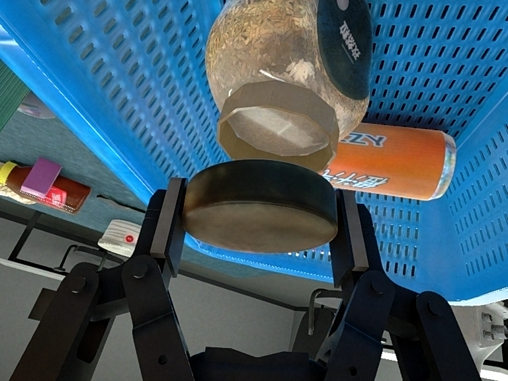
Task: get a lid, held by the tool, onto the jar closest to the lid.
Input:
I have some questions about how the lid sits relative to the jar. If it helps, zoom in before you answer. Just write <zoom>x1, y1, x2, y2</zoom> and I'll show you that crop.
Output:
<zoom>160, 10, 400, 250</zoom>
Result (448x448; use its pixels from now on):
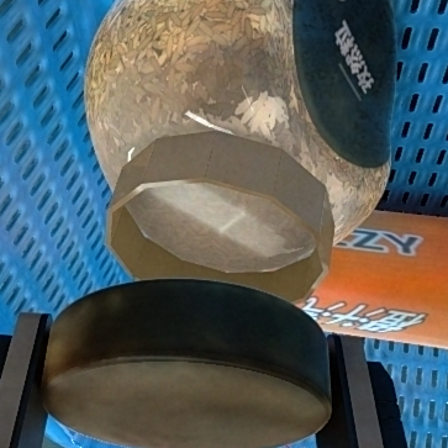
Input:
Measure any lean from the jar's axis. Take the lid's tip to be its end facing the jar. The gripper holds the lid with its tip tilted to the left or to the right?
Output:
The tip is tilted to the left.
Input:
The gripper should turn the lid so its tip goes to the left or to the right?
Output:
So the tip goes to the right.
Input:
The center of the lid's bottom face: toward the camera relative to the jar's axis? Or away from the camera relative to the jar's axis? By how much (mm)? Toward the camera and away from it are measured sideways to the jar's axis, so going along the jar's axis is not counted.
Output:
0.7 mm away
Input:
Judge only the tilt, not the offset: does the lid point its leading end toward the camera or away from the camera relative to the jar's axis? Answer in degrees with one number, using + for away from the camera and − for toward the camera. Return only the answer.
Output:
+1
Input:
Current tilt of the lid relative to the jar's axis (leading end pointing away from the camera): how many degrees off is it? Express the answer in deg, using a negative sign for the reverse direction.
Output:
+1
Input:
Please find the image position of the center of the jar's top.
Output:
[212, 257]
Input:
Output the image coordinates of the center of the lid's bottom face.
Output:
[187, 348]
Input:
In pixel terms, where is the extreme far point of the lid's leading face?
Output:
[177, 396]
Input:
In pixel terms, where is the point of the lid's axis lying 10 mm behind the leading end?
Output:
[185, 387]
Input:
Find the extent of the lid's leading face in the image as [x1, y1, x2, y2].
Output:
[51, 275, 327, 397]
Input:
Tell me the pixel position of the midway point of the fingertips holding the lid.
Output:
[188, 348]
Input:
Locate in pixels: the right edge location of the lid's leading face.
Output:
[321, 360]
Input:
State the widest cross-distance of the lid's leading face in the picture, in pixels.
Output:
277
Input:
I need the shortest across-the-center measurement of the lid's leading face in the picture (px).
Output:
121
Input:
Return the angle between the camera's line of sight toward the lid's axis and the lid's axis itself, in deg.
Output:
65
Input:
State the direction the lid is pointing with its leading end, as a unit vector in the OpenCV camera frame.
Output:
[0.06, -0.89, 0.44]
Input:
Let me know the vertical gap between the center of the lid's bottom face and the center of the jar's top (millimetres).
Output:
26.8
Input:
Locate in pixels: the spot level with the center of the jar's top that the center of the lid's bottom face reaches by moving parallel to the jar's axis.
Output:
[209, 257]
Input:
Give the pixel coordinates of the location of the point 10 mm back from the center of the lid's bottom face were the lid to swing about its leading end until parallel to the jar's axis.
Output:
[178, 386]
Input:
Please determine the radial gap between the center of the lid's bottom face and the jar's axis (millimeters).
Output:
0.9
